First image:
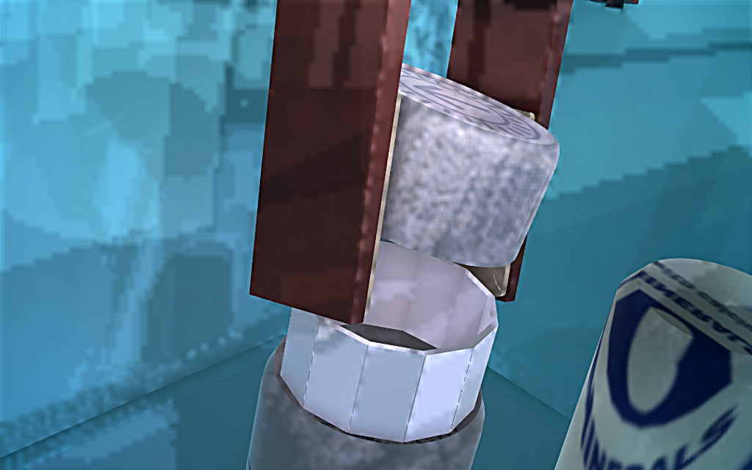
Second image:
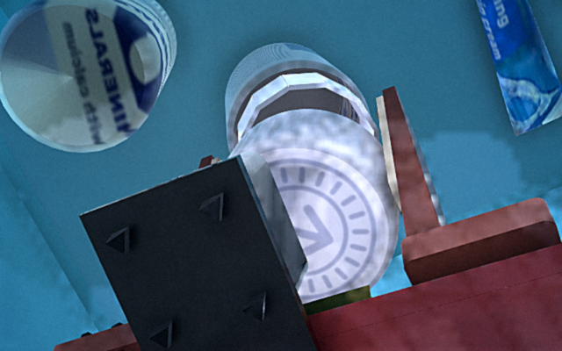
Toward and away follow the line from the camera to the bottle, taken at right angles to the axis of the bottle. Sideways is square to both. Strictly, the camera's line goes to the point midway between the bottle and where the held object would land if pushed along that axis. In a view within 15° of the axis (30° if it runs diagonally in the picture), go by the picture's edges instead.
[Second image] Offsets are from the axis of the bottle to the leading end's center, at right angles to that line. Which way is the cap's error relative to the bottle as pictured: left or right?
Left
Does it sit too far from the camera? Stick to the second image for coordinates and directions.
Yes.
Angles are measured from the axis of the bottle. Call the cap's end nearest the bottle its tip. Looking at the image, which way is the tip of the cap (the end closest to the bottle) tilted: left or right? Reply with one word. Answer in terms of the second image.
right
